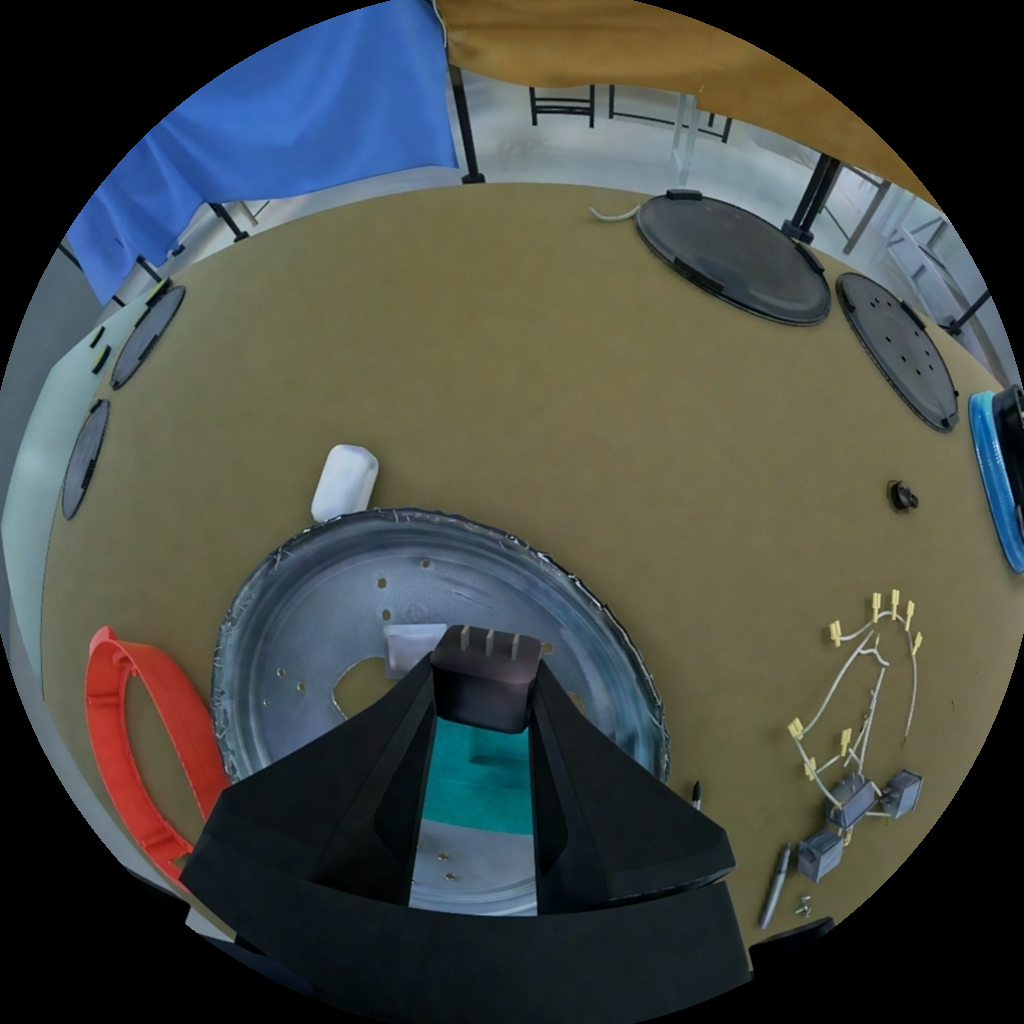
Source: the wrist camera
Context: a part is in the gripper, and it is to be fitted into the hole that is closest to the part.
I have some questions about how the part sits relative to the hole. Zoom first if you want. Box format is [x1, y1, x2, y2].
[350, 600, 640, 890]
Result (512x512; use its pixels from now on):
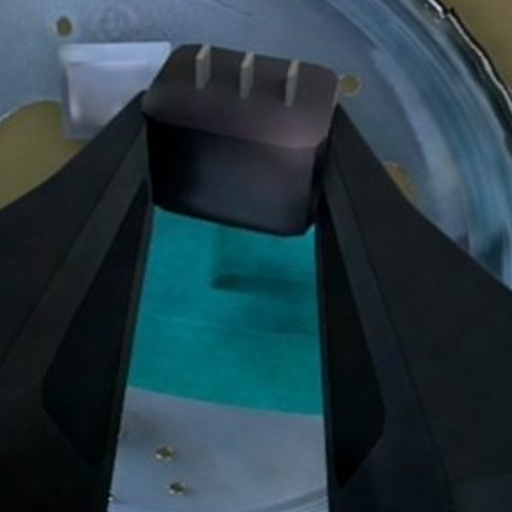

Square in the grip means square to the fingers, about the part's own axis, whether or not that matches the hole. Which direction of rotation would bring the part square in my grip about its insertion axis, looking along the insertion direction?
Counterclockwise

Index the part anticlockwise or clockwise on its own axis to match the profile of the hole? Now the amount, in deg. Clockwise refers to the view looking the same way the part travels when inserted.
anticlockwise, 4°

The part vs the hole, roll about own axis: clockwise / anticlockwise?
clockwise

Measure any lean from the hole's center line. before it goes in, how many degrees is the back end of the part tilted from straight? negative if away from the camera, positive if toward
+13°

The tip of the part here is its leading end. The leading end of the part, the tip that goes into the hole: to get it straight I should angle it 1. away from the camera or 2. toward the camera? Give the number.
2

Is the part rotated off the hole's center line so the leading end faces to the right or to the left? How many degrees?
left, 1°

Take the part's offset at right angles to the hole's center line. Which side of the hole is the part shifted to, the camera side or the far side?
The camera side, 11 mm.

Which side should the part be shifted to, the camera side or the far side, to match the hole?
The far side, 11 mm.

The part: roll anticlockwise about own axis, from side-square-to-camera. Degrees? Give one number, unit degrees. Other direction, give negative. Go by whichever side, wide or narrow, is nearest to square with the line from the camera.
-13

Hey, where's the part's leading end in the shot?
(239, 182)

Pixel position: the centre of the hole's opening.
(275, 260)

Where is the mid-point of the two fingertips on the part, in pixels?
(239, 122)

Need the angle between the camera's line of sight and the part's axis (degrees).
43°

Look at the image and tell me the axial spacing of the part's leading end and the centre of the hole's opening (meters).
0.027 m

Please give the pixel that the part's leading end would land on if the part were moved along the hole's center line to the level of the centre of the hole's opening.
(236, 291)

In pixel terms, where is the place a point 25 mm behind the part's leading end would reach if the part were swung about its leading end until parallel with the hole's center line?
(243, 54)
